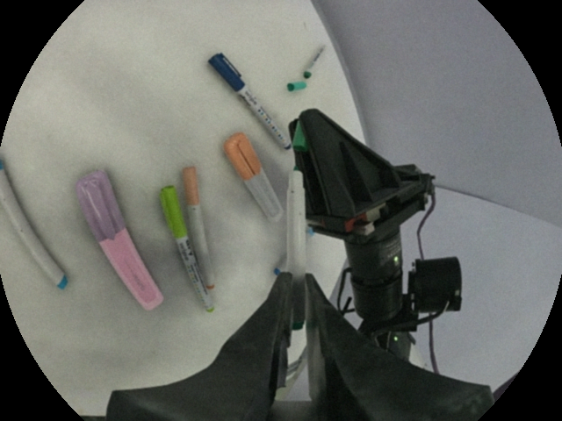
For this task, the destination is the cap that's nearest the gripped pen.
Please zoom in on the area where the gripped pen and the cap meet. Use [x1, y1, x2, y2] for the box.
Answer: [240, 120, 340, 220]
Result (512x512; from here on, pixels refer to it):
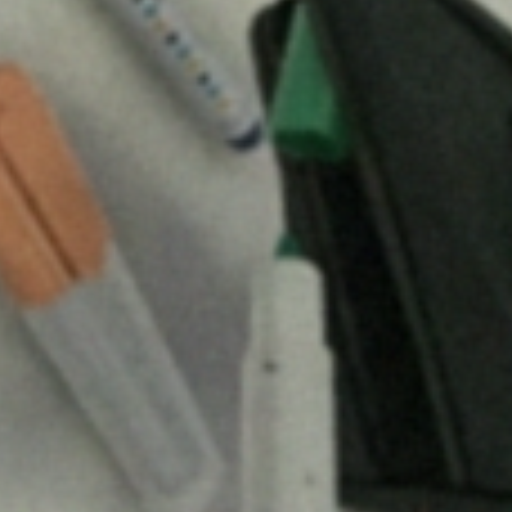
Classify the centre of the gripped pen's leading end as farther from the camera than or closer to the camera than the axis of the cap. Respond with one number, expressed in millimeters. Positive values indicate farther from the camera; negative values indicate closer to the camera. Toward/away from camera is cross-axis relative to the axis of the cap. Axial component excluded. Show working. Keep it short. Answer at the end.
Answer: Leading end at (286, 233), cap at (305, 143)
Gap along the axis ≈ 13.6 mm
Pushed straight in, it lands at (307, 147)
Its miss has a component of 3.8 px farther from the camera
Scale that way ≈ 2.47 px/mm
Offset = 3.8 / 2.47 = 1.5 mm
=> +1.5
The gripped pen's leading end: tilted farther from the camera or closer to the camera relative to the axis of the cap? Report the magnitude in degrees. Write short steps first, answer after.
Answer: If it were straight, the gripped pen would be seen about 74° from end-on
It's seen about 61° from end-on
Its rear end leans 74 - 61 = 13° closer to the camera, so its leading end points farther from the camera
=> 13° farther
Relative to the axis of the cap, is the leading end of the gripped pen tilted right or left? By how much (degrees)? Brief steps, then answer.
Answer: Leading end at (286, 233)
30 mm back along its center line: (289, 434)
If it were straight, that would be at (236, 437)
The difference has a component of 49.0 px right
At about 7.41 px/mm, that's 49.0 / 7.41 = 6.6 mm
Its rear end leans asin(6.6 / 30) = 13° that way, so its leading end points left
=> 13° left
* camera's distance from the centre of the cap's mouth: 14.9 cm
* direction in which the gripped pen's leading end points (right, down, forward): [0.01, -0.96, 0.28]
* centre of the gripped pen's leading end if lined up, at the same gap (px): (284, 230)
